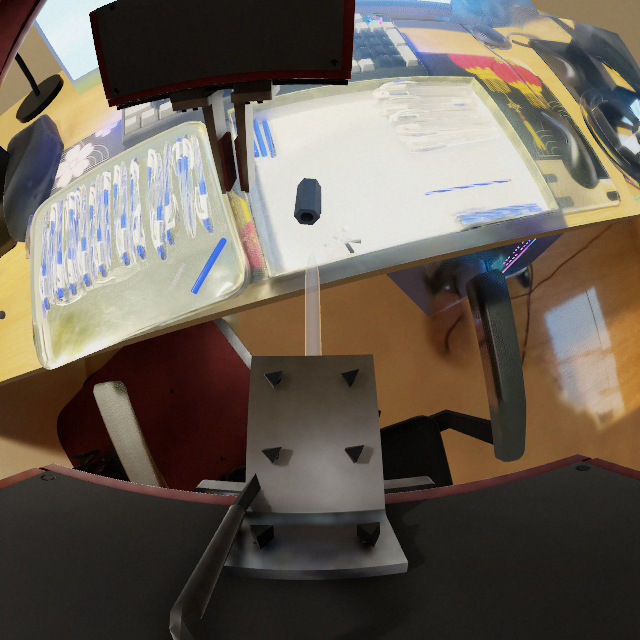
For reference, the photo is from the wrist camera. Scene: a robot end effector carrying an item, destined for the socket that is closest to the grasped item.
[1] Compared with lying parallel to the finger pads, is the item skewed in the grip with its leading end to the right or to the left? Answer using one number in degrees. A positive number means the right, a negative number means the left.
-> 0

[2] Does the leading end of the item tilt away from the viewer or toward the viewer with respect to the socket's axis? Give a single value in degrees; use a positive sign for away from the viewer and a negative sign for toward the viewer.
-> +1

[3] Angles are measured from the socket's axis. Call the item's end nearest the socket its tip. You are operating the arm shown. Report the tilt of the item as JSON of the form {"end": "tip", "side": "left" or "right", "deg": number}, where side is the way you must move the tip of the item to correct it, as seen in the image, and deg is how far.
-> {"end": "tip", "side": "right", "deg": 3}

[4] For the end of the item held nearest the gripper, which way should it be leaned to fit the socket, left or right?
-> left

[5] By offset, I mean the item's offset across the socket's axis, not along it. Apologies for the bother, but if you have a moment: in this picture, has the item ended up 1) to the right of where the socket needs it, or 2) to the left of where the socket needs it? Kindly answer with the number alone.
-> 1

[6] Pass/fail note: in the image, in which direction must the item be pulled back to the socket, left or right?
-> Left

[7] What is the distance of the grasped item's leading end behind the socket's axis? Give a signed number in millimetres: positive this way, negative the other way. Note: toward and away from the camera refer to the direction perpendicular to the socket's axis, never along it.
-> -2.3

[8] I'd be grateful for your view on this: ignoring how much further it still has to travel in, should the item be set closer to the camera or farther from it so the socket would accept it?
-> farther
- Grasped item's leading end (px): (311,255)
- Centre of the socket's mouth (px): (306,217)
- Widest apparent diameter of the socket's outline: 13 px
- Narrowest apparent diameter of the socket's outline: 9 px
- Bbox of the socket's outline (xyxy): [300, 212, 313, 221]
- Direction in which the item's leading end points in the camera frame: [-0.02, -0.89, 0.45]
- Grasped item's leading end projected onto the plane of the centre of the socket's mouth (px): (314,215)
